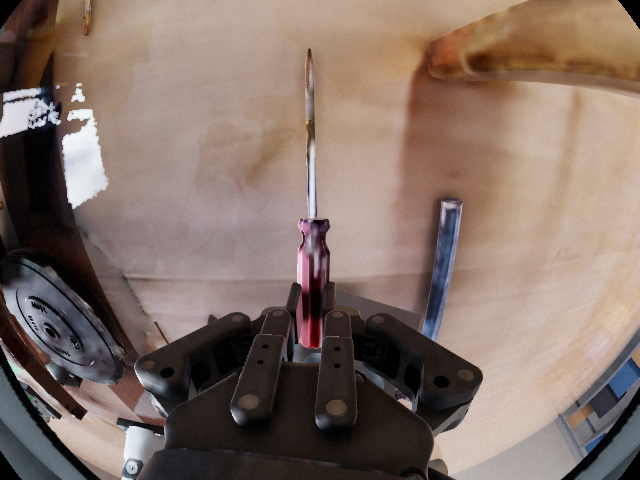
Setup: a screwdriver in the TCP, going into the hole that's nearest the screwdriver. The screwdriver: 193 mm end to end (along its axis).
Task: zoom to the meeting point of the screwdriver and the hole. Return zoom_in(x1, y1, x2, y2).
zoom_in(200, 200, 410, 410)
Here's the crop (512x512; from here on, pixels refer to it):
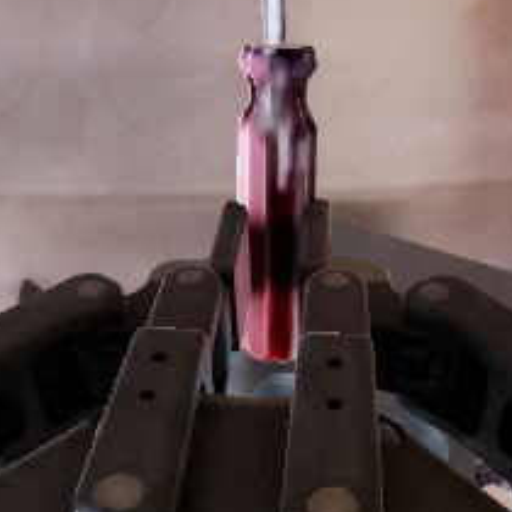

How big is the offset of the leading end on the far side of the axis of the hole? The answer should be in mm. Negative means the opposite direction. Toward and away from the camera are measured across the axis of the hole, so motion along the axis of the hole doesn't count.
+9

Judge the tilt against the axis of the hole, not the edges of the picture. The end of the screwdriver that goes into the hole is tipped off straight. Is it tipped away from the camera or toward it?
toward

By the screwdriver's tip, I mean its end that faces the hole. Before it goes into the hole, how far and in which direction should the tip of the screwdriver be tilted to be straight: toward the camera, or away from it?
19° away from the camera

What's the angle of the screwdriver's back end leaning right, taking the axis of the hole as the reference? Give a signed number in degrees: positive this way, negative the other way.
+3

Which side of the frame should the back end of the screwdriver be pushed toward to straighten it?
Left

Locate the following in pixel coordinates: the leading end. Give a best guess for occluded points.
(275,349)

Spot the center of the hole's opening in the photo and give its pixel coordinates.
(289,402)

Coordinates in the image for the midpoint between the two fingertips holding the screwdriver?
(277,234)

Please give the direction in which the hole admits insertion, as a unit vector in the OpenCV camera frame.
[0.02, 0.87, 0.49]

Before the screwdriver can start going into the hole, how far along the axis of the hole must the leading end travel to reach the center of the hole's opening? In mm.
14 mm

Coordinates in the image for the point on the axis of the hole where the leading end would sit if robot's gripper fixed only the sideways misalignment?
(288,374)
